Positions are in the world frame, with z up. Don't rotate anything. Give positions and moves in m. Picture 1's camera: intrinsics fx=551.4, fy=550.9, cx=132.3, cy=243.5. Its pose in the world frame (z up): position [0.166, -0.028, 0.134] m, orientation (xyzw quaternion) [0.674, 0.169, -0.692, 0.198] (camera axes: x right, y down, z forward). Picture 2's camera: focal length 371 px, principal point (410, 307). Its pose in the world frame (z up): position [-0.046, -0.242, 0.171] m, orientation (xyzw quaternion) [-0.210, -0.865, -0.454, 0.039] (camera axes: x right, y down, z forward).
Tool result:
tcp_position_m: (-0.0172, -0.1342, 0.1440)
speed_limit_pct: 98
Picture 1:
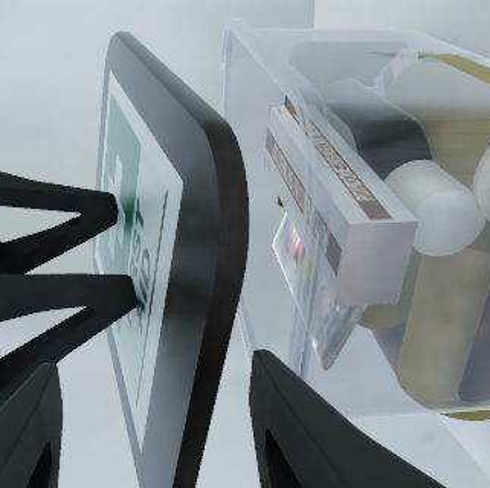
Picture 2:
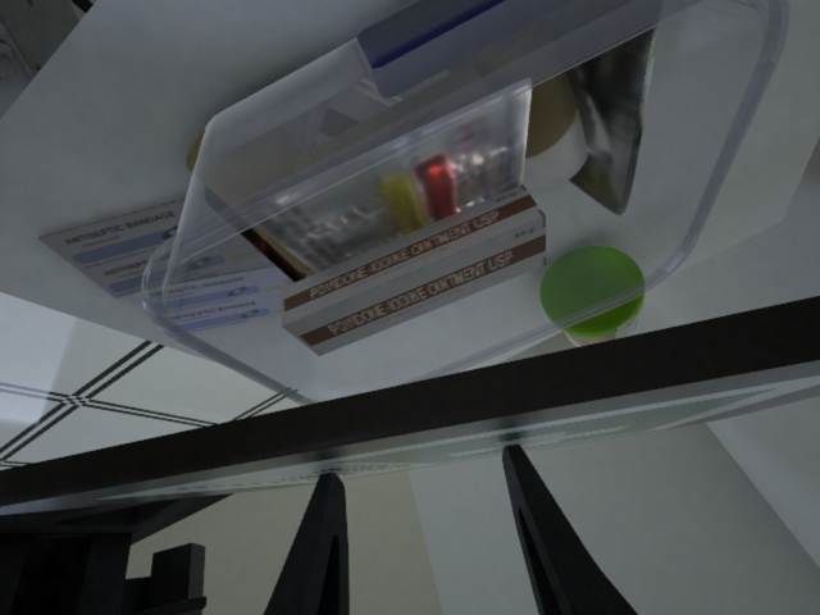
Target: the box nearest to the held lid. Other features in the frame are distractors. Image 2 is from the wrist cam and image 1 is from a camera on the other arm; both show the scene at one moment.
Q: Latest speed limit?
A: 98%
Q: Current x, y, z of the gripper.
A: (-0.0172, -0.1342, 0.1440)
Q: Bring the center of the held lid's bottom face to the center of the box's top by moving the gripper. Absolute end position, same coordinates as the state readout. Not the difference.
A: (-0.0462, -0.1332, 0.0998)
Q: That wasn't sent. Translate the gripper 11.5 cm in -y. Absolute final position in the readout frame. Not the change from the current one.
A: (-0.0172, -0.2492, 0.1440)
